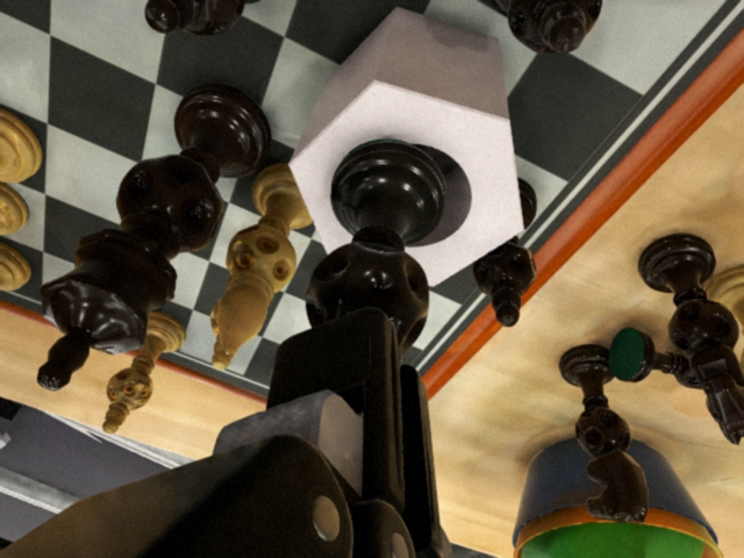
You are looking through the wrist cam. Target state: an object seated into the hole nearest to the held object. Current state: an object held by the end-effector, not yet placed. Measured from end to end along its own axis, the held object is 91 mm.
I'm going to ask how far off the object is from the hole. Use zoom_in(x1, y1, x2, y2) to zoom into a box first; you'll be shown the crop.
zoom_in(290, 0, 580, 290)
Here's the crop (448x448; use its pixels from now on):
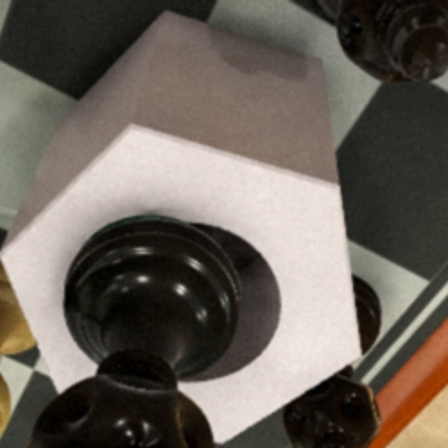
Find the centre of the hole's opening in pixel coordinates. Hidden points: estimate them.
x=182, y=308
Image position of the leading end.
x=152, y=292
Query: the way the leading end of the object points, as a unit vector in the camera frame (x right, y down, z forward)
[0.12, -0.67, 0.74]
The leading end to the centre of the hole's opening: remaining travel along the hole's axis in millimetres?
2 mm
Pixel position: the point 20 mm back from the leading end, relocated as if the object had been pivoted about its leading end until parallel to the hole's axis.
x=139, y=359
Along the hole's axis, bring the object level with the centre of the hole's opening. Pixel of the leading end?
x=153, y=288
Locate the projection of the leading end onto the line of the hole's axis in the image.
x=182, y=312
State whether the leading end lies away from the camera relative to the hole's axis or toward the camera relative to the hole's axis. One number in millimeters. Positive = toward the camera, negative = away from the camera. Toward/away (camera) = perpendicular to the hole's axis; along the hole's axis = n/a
3
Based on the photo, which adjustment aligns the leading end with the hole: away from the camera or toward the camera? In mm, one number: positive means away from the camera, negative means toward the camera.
3
